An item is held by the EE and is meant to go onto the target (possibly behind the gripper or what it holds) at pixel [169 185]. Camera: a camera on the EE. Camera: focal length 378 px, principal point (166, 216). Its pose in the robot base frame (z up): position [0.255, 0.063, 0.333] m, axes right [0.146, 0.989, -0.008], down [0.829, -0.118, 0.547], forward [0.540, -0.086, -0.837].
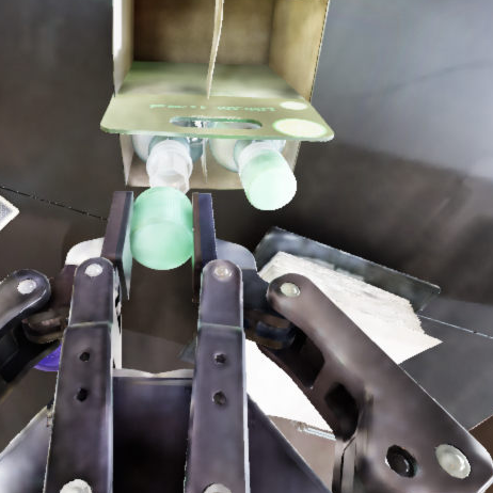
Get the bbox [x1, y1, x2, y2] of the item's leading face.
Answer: [133, 186, 192, 234]
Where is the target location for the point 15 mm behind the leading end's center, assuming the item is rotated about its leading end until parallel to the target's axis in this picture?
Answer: (162, 232)
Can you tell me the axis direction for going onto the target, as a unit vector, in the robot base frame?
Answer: [0.00, 0.00, -1.00]
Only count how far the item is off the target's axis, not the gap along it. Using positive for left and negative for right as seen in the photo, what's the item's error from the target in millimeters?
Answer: +2.9 mm
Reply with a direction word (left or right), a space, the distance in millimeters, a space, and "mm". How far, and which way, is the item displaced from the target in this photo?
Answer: left 2.9 mm
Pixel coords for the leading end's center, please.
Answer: (162, 211)
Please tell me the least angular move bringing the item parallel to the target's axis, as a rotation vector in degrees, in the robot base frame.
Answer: [-1, -2, 0]
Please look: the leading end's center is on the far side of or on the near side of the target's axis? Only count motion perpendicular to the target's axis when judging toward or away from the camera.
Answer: near side
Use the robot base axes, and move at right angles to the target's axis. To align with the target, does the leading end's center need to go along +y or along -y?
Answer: +y
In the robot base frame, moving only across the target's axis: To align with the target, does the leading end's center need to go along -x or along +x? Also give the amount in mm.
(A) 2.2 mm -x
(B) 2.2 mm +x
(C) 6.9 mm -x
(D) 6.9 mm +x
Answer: D
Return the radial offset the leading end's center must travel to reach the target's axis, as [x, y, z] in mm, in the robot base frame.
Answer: [6.9, 1.8, 0.0]
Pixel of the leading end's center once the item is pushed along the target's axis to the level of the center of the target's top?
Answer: (163, 173)
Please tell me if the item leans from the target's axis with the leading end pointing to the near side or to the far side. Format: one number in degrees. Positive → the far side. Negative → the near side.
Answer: -2
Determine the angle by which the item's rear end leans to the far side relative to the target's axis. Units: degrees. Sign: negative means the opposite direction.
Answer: 2
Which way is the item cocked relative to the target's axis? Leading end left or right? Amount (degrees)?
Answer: 0 degrees
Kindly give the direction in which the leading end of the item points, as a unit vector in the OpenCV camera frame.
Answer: [0.01, -0.58, 0.81]
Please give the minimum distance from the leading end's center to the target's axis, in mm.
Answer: 7.1
